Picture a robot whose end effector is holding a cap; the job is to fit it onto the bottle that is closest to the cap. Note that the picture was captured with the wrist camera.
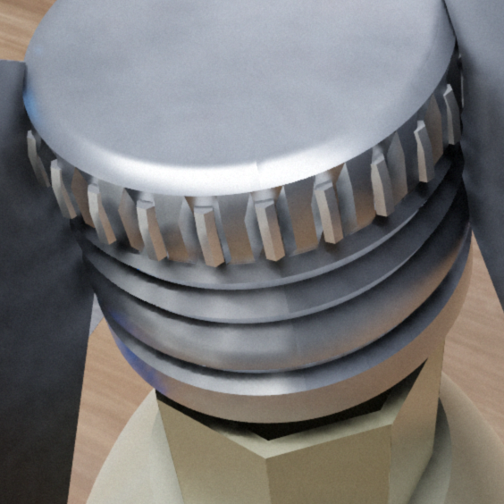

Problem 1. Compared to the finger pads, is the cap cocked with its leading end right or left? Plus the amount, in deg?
1° left

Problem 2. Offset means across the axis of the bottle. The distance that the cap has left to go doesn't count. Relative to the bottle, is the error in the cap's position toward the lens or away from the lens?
Away from the lens

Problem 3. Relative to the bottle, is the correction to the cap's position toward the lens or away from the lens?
Toward the lens

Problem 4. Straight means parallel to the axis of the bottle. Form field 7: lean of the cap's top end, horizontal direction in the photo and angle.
Left, 5°

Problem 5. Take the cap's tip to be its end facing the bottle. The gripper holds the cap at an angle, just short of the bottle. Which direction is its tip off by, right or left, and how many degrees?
Right, 5 degrees

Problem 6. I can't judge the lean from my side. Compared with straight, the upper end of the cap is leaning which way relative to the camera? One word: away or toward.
away

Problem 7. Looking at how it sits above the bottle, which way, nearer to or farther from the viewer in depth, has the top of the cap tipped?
Away from the viewer

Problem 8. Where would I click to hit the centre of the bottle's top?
x=289, y=309

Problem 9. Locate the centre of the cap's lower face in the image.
x=288, y=265

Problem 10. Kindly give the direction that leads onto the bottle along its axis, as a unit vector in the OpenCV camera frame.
[0.03, 0.72, 0.69]

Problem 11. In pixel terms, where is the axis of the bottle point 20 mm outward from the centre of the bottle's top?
x=278, y=164

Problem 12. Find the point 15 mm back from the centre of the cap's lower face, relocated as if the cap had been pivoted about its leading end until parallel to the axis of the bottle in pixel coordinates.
x=280, y=157

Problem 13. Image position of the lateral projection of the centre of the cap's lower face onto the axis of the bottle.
x=288, y=297

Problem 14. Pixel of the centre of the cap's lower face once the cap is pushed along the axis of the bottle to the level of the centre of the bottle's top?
x=289, y=277
